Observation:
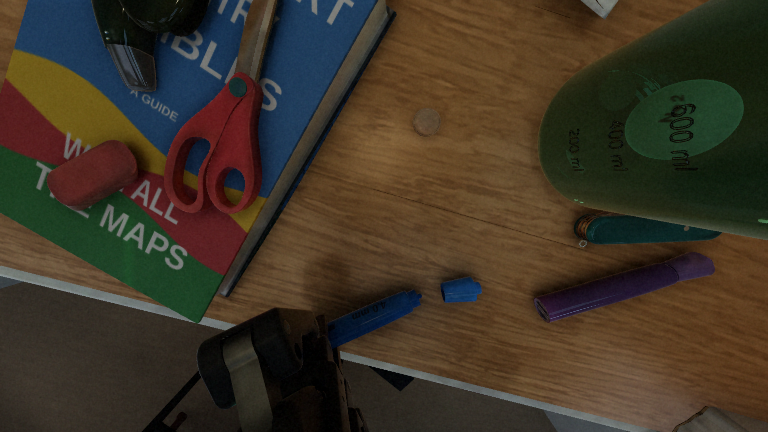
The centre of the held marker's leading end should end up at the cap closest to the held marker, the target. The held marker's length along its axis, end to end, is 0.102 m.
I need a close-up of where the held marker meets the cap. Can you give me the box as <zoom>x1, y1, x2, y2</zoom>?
<zoom>350, 250, 470, 370</zoom>
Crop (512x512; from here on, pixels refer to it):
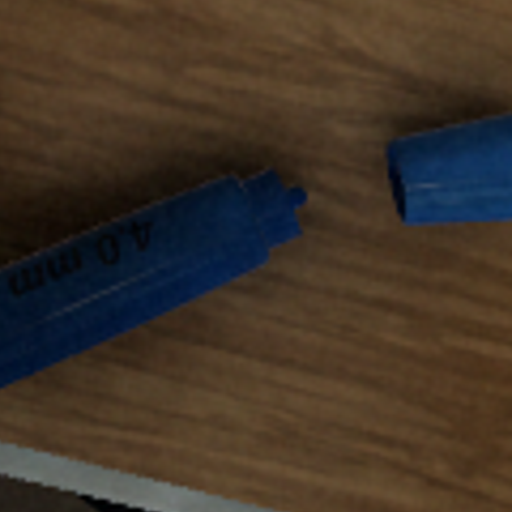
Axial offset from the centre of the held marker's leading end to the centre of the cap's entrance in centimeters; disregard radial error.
1.54 cm
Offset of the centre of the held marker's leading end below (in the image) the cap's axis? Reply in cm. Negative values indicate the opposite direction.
-0.04
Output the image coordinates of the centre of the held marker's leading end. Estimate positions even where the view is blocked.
[306, 191]
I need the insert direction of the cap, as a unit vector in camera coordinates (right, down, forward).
[0.99, -0.15, -0.03]
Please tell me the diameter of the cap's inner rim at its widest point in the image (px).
78 px
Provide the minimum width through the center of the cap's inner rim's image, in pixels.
12 px
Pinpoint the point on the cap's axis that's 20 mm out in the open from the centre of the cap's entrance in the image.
[281, 197]
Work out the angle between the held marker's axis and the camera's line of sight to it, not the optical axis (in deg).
85 degrees
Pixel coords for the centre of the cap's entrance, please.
[395, 182]
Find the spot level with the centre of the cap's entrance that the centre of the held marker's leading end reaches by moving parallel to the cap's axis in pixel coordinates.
[393, 179]
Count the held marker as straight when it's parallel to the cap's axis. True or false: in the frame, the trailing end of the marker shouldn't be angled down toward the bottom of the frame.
True
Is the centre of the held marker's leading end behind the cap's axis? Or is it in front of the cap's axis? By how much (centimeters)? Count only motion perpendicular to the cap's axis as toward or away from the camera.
Hard to tell from this view: probably between 0.10 cm in front and 1.90 cm behind. A closer look or another angle would help.
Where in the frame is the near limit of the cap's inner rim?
[401, 181]
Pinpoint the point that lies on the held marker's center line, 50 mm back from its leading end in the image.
[43, 308]
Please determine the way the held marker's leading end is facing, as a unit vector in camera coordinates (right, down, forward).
[0.92, -0.38, 0.07]
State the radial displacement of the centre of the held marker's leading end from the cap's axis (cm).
0.23 cm
